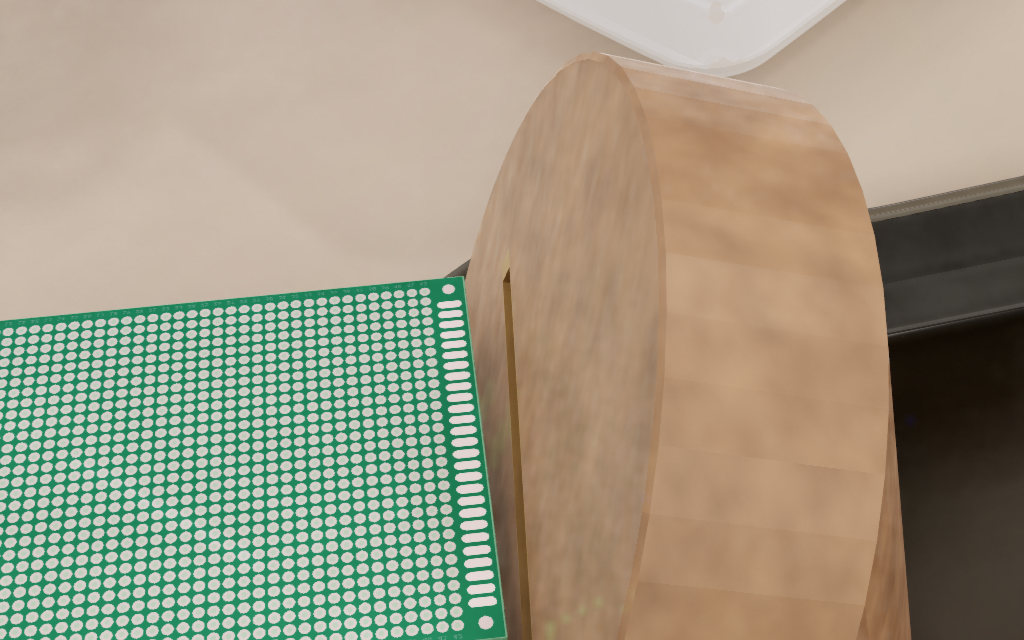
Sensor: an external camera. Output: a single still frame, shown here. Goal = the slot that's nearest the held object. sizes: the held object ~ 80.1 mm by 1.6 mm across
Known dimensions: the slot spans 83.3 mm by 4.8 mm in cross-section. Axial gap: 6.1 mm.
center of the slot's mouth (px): (516, 445)
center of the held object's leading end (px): (484, 442)
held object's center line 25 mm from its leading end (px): (347, 456)
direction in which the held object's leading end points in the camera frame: [0.99, -0.10, 0.06]
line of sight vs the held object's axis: 88.3 degrees
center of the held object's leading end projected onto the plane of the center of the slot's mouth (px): (515, 446)
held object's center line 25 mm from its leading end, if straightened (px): (349, 425)
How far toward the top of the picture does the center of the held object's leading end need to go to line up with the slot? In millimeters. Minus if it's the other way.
0
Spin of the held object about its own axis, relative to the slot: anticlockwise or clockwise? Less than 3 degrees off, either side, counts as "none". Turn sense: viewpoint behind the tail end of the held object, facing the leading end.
none
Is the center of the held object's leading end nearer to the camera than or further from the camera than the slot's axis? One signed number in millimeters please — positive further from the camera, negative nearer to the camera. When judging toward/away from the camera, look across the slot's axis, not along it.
0
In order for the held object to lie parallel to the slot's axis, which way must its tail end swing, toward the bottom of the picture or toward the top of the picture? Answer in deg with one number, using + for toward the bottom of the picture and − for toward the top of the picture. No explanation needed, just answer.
-13.1
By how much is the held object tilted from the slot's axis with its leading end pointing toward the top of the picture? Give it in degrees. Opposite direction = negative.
+13.1
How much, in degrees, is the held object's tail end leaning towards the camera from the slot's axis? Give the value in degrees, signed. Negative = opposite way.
-12.1
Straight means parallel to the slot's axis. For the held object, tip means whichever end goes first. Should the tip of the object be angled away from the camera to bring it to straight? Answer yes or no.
yes
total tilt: 17.8 degrees
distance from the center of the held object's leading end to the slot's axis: 0 mm
